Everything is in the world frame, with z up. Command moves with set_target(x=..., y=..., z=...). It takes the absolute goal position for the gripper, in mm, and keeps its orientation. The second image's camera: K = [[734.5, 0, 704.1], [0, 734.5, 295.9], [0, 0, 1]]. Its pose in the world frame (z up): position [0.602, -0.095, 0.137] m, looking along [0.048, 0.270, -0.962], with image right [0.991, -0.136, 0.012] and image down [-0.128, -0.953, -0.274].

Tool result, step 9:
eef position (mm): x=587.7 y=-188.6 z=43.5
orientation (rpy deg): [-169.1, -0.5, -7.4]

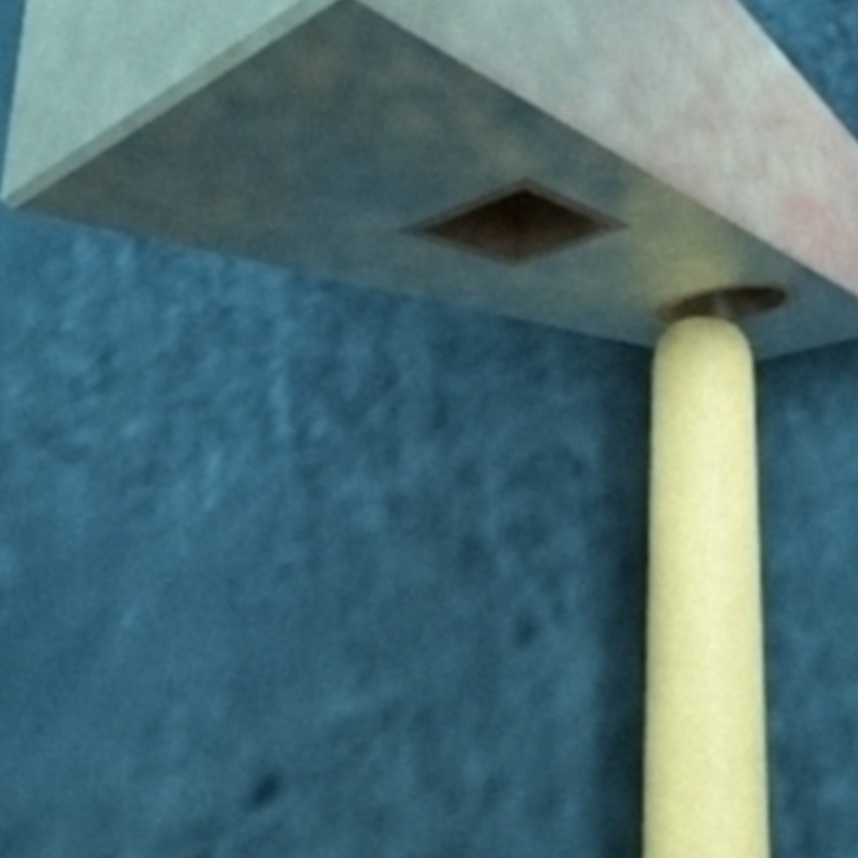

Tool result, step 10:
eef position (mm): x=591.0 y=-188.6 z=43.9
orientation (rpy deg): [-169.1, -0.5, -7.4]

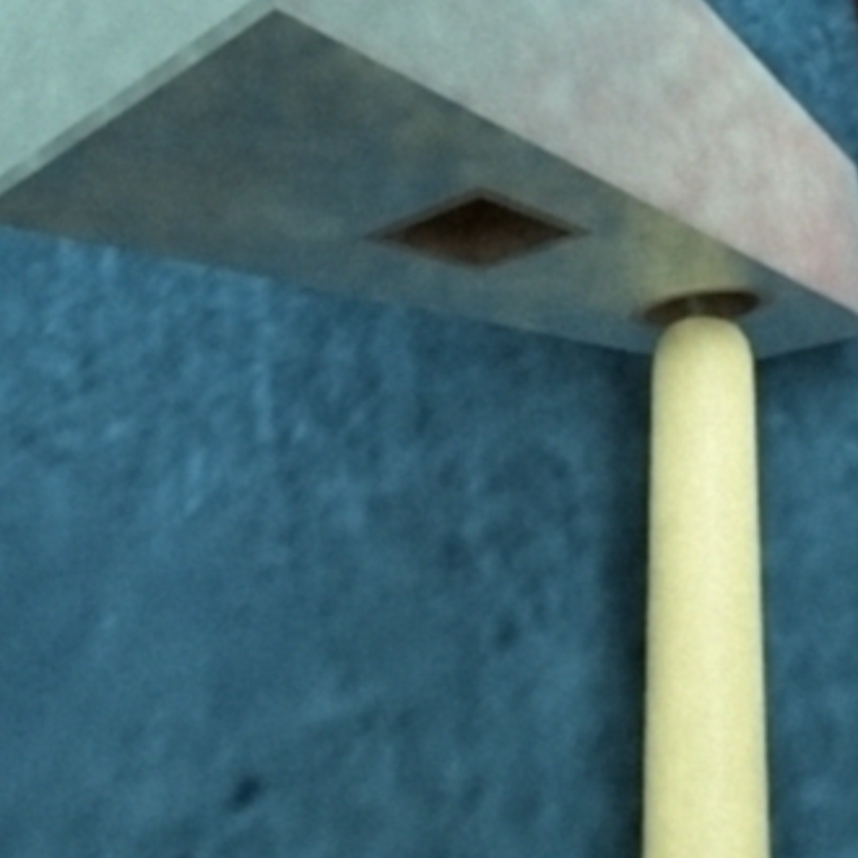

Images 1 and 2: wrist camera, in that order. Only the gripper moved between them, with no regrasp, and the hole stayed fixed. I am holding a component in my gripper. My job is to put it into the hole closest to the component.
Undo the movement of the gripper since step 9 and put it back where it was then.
set_target(x=587.7, y=-188.6, z=43.5)
